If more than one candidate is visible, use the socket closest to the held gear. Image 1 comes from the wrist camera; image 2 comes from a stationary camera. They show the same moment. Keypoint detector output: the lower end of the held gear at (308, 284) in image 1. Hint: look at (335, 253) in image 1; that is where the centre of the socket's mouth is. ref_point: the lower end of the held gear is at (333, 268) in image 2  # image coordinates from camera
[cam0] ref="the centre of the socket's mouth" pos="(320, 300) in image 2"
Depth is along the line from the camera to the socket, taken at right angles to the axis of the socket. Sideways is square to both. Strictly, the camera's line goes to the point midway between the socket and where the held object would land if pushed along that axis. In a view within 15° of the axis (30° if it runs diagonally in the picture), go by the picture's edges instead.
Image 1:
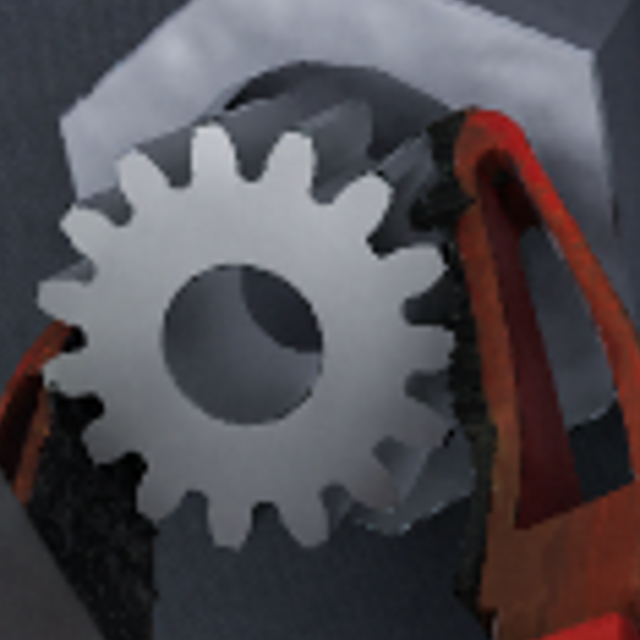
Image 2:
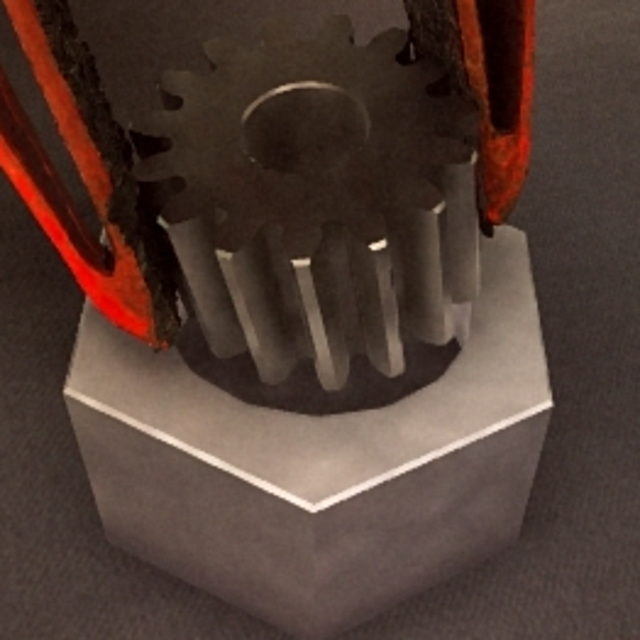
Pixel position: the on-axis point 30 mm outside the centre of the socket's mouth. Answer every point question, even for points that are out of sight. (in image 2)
(319, 113)
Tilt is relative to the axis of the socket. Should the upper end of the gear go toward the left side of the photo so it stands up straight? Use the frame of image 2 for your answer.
No
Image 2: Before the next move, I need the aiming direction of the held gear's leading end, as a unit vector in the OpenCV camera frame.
[0.00, 0.49, 0.87]
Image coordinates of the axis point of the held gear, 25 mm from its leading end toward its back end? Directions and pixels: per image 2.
(304, 128)
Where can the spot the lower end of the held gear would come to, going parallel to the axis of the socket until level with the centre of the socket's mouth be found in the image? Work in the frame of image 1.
(323, 269)
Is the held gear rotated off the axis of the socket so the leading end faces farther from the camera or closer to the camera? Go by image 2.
Farther
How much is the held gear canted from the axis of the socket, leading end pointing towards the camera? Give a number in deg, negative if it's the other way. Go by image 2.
-8
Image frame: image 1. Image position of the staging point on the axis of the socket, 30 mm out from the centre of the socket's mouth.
(224, 367)
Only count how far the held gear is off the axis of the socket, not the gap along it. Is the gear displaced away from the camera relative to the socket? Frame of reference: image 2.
Yes
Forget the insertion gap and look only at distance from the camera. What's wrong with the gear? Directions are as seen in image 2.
Too far from the camera.
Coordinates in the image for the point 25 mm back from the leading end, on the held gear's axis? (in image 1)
(241, 344)
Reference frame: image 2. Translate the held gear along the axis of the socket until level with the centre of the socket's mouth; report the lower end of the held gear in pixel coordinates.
(333, 292)
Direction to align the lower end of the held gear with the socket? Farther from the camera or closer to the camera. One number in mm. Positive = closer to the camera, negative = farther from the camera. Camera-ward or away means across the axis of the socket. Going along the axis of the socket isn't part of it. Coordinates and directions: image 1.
2.6
